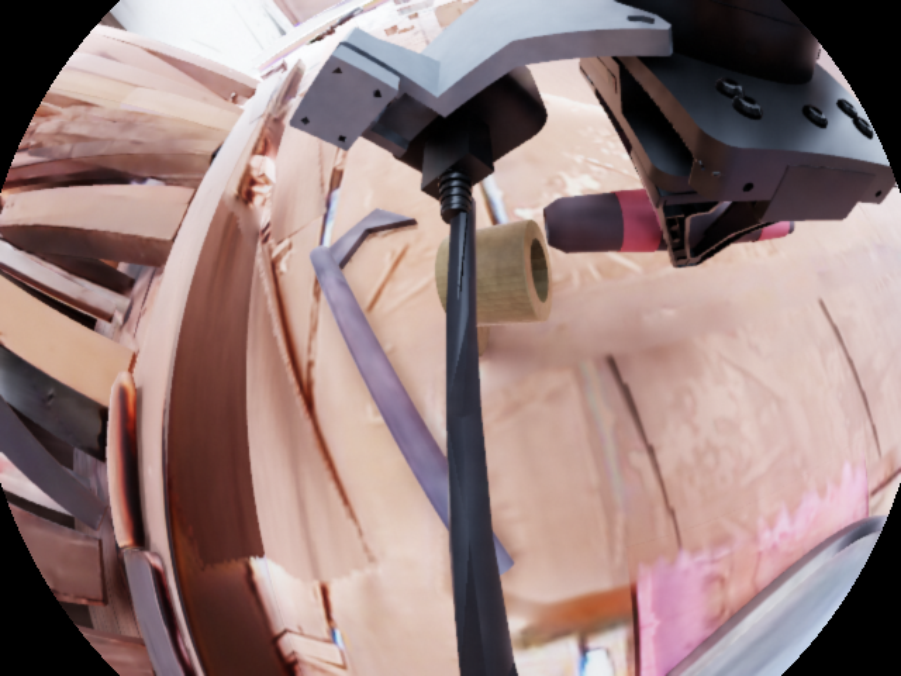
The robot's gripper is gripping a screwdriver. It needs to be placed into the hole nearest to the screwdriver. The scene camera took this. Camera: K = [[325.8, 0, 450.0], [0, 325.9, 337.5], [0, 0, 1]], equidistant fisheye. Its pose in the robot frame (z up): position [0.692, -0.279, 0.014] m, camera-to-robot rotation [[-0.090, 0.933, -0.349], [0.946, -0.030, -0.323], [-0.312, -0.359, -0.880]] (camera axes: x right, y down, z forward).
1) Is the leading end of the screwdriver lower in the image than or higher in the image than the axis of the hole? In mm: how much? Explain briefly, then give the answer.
Leading end at [546, 226], hole at [540, 270]
Gap along the axis ≈ 5.7 mm
Pushed straight in, it lands at [533, 228]
Its miss has a component of 42.2 px up in the image
Scale that way ≈ 2.33 px/mm
Offset = 42.2 / 2.33 = 18.1 mm
Answer: Higher, 18.1 mm
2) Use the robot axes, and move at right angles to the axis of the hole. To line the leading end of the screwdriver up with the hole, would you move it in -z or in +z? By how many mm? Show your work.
Move down in the image ≈ 18.1 mm, along [0.80, 0.06, -0.60]
Move away from the camera ≈ 1.0 mm, along [-0.60, 0.20, -0.78]
z: 18.1 × -0.6 + 1.0 × -0.78 = -11.6 mm
Answer: -z, 11.6 mm
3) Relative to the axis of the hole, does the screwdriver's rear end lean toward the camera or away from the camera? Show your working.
If it were straight, the screwdriver would be seen about 78° from end-on
It's seen about 95° from end-on
Its rear end leans 95 - 78 = 17° away from the camera, so its leading end points toward the camera
Answer: Away
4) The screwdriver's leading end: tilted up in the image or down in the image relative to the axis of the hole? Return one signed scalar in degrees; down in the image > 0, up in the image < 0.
-2
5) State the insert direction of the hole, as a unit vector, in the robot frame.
[-0.07, -0.98, -0.20]
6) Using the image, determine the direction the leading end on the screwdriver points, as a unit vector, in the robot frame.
[0.08, -1.00, 0.06]
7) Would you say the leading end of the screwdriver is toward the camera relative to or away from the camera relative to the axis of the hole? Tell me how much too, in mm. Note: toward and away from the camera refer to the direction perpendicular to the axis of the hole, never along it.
Unclear from this view: probably between 5.0 mm toward and 6.0 mm away. A closer look or another angle would help.
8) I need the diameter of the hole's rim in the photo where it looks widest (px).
65 px
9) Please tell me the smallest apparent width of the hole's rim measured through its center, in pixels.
16 px
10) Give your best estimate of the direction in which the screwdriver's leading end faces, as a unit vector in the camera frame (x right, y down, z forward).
[-0.97, 0.08, 0.24]
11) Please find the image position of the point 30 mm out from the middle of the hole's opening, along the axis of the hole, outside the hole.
[609, 263]
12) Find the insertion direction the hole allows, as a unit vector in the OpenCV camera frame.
[-0.86, 0.03, 0.52]
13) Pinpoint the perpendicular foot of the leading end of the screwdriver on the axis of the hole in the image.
[553, 268]
